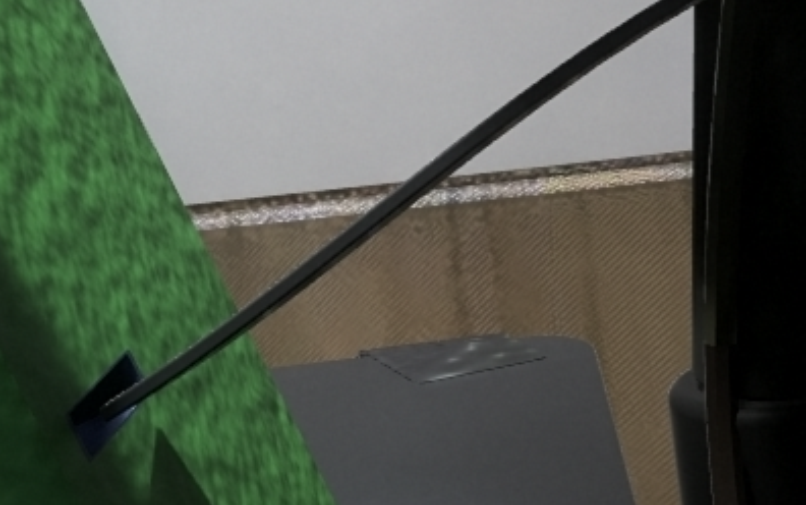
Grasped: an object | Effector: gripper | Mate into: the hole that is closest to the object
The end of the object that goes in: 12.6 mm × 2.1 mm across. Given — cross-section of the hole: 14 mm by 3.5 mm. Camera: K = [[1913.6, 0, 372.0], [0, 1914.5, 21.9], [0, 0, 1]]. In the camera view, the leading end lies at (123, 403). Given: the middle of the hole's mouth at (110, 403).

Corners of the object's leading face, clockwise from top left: (94, 411), (142, 382), (151, 396), (103, 426)
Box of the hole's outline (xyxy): [68, 352, 147, 458]
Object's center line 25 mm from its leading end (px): (402, 215)
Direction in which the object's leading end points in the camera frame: [-0.81, 0.56, 0.14]
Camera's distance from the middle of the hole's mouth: 14.4 cm
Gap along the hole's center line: 0.9 mm
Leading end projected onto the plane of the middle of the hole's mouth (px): (113, 408)

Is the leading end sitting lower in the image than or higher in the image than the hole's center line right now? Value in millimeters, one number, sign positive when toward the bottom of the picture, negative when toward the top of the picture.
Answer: +0.4

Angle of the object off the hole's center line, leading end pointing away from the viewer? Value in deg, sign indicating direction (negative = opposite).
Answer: -2

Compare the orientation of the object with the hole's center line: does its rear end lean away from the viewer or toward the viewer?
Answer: Away

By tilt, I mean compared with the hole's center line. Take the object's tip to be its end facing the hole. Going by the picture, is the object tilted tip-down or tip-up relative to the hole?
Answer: tip-down

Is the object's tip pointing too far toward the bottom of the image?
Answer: Yes

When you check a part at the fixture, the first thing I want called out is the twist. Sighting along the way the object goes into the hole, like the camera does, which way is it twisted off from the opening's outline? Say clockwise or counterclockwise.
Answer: clockwise

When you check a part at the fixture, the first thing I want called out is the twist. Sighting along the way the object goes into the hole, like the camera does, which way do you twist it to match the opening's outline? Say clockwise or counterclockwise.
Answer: counterclockwise
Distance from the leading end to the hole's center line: 0.5 mm
